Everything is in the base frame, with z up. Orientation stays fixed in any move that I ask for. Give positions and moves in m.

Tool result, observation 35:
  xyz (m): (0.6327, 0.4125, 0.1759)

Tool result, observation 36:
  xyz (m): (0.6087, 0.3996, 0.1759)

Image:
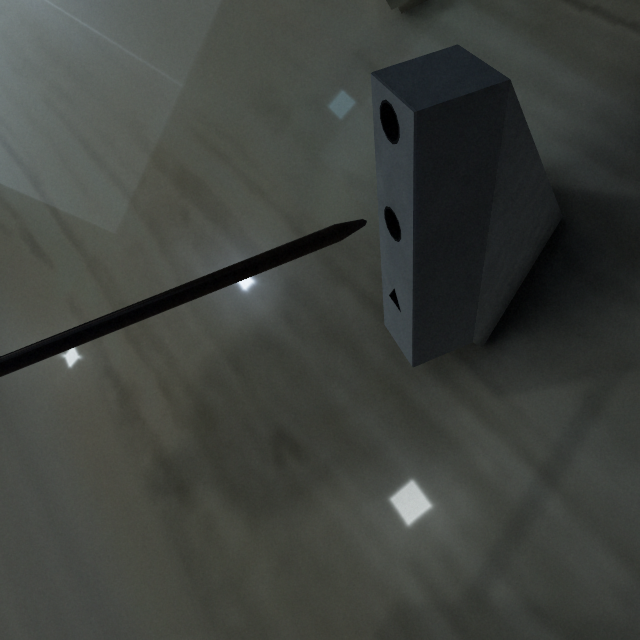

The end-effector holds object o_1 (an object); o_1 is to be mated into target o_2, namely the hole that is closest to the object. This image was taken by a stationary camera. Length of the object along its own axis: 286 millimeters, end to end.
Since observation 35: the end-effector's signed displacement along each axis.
(-0.0240, -0.0129, 0.0000)
